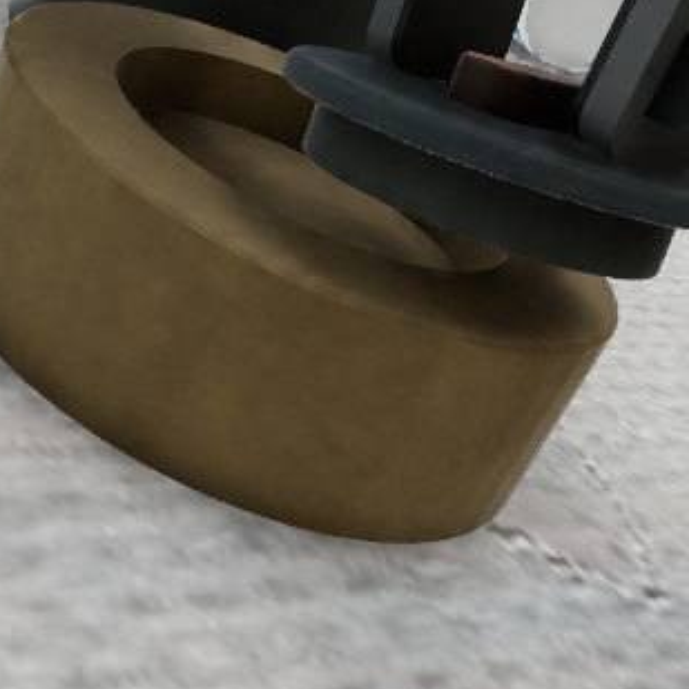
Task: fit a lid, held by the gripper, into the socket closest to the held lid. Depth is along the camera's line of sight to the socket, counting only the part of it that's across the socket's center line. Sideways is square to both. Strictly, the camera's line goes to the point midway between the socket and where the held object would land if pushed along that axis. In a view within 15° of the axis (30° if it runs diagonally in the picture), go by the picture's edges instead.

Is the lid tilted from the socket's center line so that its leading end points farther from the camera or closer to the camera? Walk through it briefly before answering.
Leading end at (473, 205)
10 mm back along its center line: (499, 136)
If it were straight, that would be at (509, 141)
The difference has a component of 2.1 px farther from the camera
At about 1.73 px/mm, that's 2.1 / 1.73 = 1.2 mm
Its back end leans asin(1.2 / 10) = 7° that way, so its leading end points closer to the camera
Answer: closer
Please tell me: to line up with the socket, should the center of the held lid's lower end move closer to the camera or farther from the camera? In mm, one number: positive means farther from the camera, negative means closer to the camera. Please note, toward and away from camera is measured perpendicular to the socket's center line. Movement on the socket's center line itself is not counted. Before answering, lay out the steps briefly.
Leading end at (473, 205), socket at (313, 148)
Gap along the axis ≈ 8.9 mm
Pushed straight in, it lands at (443, 259)
Its miss has a component of 38.7 px closer to the camera
Scale that way ≈ 2.08 px/mm
Offset = 38.7 / 2.08 = 18.6 mm
Answer: +18.6
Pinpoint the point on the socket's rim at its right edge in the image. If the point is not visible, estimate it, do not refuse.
(510, 250)
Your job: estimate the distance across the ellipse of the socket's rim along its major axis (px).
434 px
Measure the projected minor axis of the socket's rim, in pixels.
127 px
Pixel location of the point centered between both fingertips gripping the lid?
(540, 71)
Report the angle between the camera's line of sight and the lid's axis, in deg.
81°
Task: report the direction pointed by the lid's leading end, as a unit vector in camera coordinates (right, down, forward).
[-0.29, 0.93, 0.20]
